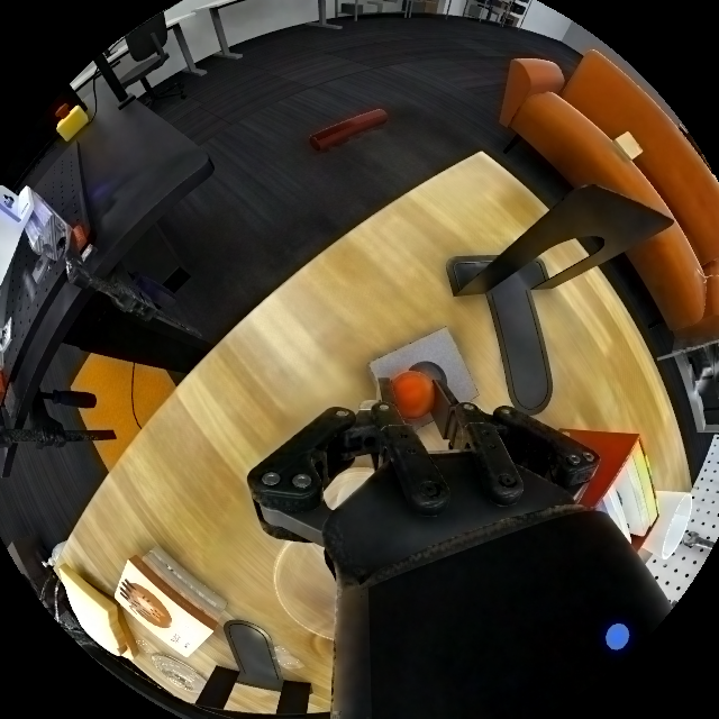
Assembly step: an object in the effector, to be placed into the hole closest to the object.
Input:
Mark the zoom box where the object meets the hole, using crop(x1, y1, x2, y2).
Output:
crop(300, 300, 460, 460)
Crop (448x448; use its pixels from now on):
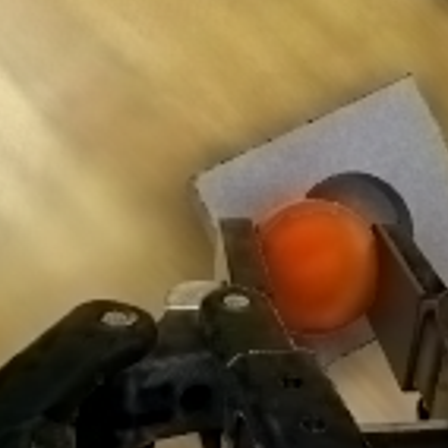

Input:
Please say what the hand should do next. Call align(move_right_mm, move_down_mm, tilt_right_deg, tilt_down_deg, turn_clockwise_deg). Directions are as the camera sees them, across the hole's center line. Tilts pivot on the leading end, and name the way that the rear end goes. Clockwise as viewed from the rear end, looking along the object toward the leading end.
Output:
align(15.7, -7.8, -1, -6, 0)

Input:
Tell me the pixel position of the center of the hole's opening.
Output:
[355, 233]

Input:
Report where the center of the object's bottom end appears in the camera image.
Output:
[305, 265]

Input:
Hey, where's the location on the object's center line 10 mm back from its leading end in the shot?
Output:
[316, 269]

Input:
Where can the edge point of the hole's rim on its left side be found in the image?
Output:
[293, 234]

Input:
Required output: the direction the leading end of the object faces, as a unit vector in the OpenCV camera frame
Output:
[-0.05, 0.03, 1.00]

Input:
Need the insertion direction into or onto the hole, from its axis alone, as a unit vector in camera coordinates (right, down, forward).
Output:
[-0.03, 0.15, 0.99]

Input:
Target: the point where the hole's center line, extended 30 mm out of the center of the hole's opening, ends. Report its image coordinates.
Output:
[393, 224]

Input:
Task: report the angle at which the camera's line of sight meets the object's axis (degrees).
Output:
14

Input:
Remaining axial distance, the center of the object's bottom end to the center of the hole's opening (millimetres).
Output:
Can't tell exactly at this size: probably 7 to 28 mm. A closer look would settle it.

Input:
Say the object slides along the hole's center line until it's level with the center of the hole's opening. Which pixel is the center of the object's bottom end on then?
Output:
[294, 266]

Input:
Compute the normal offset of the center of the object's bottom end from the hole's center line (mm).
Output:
18
